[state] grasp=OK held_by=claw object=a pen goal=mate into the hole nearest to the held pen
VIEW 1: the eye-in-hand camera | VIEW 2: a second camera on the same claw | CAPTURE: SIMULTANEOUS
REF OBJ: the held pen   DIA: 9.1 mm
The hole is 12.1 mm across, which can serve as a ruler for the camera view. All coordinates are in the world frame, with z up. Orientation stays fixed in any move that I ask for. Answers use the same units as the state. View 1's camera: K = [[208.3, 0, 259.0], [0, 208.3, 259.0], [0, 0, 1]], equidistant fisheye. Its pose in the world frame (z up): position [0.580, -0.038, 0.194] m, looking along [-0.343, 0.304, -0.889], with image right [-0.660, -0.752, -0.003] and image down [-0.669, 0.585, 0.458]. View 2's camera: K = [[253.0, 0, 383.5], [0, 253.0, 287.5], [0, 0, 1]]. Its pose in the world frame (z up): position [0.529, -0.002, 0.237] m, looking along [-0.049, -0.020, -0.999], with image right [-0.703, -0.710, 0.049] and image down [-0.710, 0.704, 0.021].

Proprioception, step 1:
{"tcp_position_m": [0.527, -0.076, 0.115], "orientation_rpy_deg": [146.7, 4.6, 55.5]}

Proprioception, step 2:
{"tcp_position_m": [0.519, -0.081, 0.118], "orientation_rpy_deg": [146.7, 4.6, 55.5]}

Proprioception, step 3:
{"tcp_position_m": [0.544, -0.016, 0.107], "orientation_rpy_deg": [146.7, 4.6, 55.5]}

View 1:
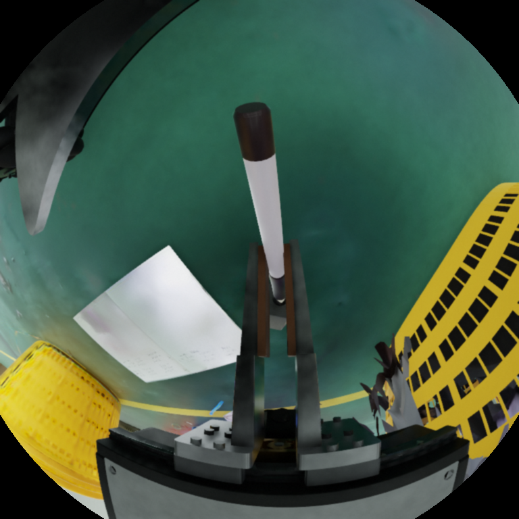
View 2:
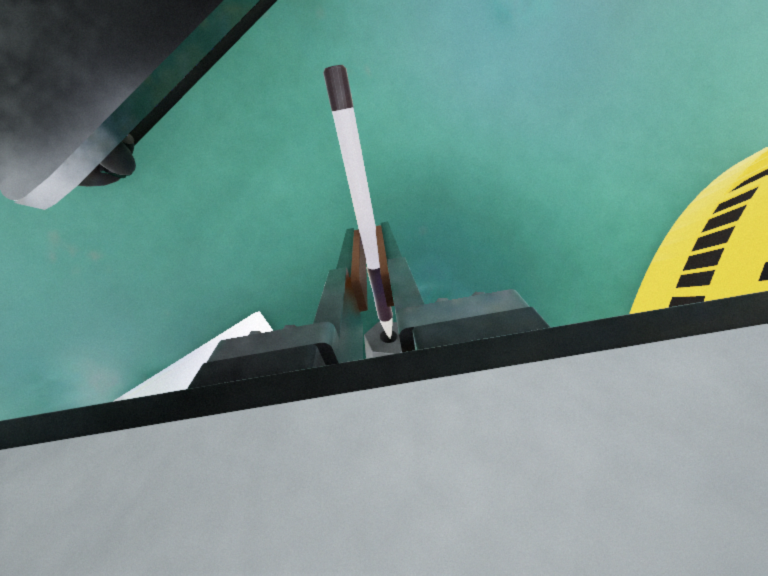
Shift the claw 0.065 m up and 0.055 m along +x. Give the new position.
[0.599, -0.016, 0.172]

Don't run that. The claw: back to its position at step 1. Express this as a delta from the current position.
[-0.017, -0.060, 0.008]

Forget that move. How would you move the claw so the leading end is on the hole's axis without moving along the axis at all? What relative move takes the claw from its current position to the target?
[0.002, -0.001, -0.003]
